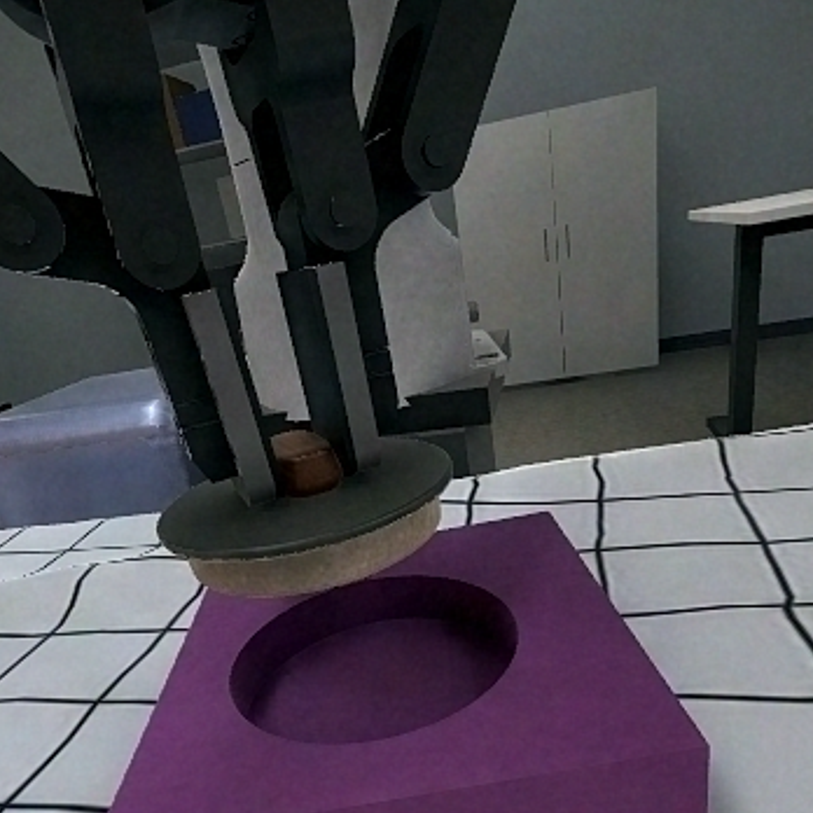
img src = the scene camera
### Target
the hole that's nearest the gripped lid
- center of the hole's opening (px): (372, 644)
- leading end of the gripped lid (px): (318, 536)
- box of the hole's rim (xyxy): [229, 575, 517, 744]
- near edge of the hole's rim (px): (397, 735)
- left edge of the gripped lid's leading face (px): (193, 566)
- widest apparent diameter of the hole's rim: 294 px
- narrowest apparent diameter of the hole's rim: 158 px
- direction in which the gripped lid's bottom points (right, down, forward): [0.18, 0.88, 0.43]
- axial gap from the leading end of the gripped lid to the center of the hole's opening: 22.4 mm
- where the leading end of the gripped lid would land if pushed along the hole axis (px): (340, 626)

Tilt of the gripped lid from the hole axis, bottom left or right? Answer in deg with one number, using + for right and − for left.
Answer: 0

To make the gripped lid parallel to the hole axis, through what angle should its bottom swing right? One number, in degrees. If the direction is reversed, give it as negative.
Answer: 0

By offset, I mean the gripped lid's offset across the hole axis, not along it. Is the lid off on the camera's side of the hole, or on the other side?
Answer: the other side

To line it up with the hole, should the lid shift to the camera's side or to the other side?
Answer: the camera's side

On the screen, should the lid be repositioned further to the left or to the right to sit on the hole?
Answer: It should be repositioned further to the right.

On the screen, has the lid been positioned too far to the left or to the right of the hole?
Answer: It has been positioned too far to the left.

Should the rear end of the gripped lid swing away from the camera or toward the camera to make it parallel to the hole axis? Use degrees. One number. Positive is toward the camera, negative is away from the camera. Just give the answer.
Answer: 0
